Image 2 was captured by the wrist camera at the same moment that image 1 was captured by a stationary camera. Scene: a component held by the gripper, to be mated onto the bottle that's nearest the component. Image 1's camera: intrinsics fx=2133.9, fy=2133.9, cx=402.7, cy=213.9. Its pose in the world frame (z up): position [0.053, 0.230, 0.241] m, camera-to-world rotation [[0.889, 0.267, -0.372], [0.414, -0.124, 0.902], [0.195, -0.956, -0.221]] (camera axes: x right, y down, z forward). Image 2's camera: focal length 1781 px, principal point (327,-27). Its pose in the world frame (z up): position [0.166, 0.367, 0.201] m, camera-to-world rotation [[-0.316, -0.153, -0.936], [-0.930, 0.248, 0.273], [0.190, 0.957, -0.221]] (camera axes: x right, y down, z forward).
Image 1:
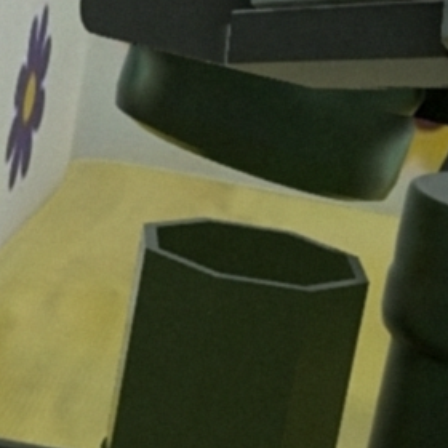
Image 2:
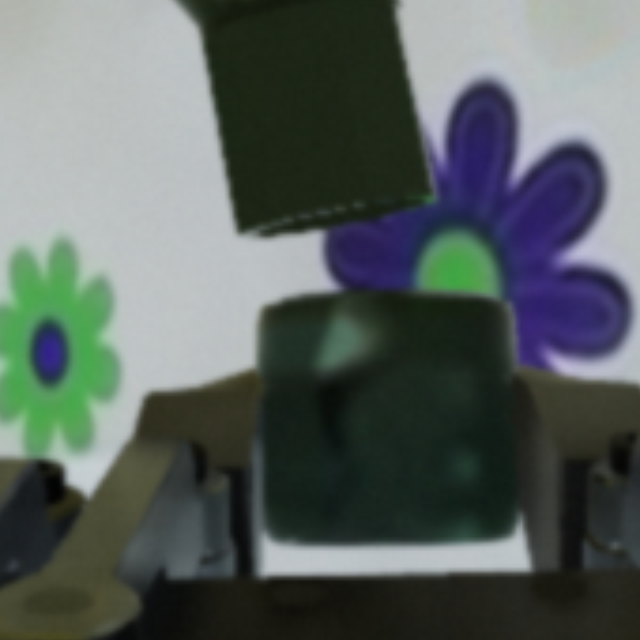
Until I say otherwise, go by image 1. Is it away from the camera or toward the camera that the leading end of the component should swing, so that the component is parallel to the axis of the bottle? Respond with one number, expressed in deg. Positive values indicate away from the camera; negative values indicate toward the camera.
5
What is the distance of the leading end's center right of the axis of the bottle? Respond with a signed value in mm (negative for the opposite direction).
-3
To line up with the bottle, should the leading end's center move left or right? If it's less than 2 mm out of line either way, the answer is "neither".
Right
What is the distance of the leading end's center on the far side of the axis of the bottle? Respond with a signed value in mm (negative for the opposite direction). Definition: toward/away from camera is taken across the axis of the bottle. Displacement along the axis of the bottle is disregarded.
-3
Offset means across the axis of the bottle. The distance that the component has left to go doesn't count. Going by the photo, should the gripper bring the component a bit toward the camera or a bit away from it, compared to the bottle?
A bit away from the camera, 3 mm.
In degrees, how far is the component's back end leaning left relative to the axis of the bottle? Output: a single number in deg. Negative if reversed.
-9
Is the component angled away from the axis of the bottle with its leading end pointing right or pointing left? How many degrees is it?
Left, 9 degrees
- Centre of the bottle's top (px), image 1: (254,252)
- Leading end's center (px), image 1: (248,158)
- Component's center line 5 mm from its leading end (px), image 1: (264,115)
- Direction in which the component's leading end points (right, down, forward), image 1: [-0.34, 0.93, 0.12]
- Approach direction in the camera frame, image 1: [-0.20, 0.96, 0.22]
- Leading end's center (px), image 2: (385,298)
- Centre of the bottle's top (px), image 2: (339,218)
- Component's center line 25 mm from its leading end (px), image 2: (390,510)
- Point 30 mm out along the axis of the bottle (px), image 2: (387,462)
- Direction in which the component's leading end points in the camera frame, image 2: [-0.02, -0.96, 0.27]
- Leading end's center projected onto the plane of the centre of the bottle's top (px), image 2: (368,212)
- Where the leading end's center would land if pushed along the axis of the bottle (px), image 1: (230,253)
